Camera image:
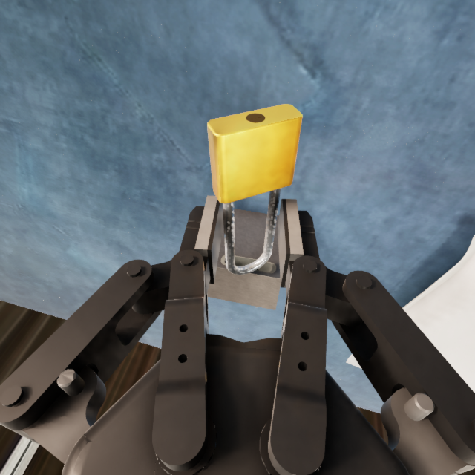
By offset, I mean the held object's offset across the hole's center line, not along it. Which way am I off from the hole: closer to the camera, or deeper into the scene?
Closer to the camera.

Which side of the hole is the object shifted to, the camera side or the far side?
The camera side, 7.7 mm.

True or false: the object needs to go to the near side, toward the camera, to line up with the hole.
False

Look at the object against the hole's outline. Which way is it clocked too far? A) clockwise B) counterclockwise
B

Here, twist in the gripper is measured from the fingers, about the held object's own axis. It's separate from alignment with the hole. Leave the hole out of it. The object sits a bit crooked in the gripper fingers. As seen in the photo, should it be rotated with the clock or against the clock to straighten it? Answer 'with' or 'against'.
with

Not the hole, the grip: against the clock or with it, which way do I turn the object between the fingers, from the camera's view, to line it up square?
with

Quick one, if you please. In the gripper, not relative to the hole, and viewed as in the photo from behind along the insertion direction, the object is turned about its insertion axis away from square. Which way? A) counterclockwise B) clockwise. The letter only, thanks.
A
